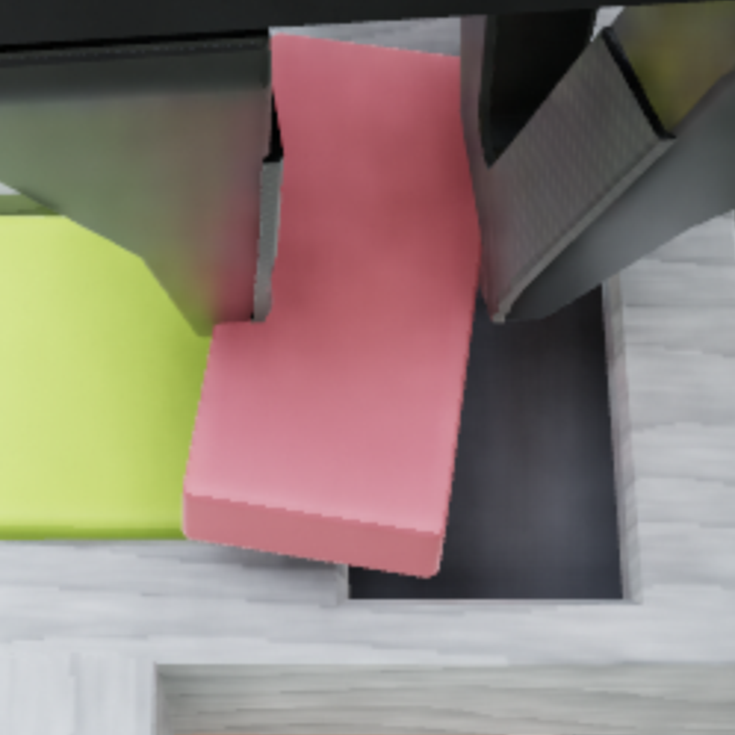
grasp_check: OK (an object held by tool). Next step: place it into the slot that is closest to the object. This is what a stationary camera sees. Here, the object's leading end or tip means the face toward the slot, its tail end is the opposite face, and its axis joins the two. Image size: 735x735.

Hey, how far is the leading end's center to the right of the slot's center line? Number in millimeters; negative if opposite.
-10.2
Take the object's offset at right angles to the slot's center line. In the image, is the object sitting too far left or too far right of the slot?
Left
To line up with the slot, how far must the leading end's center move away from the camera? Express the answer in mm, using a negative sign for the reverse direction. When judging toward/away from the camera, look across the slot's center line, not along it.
+1.7
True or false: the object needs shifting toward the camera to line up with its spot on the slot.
False
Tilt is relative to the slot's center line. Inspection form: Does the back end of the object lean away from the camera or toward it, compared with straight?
The back end leans 4° away from the camera.
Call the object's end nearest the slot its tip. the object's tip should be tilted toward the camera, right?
no
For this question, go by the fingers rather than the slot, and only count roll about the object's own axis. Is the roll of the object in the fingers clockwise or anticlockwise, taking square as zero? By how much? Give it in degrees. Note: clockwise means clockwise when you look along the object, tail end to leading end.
Clockwise, 14°
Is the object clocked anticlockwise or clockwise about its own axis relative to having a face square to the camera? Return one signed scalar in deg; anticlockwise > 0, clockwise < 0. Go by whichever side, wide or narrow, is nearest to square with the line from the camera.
-3
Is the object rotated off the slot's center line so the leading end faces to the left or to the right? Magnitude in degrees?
Left, 4°
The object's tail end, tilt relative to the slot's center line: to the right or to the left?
Right
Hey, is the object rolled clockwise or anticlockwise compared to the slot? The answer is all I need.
Clockwise
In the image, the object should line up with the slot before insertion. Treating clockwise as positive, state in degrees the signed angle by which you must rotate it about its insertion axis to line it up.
-8°
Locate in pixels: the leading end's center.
(347, 316)
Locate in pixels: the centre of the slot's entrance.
(477, 327)
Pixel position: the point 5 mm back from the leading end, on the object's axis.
(350, 282)
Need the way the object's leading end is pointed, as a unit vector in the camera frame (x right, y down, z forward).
[0.04, 0.58, 0.82]
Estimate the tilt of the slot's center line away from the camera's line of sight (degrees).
27°
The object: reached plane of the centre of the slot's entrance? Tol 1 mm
No
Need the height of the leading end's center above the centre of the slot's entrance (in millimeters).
5.3 mm
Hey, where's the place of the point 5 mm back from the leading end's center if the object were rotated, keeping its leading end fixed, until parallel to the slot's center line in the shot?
(345, 286)
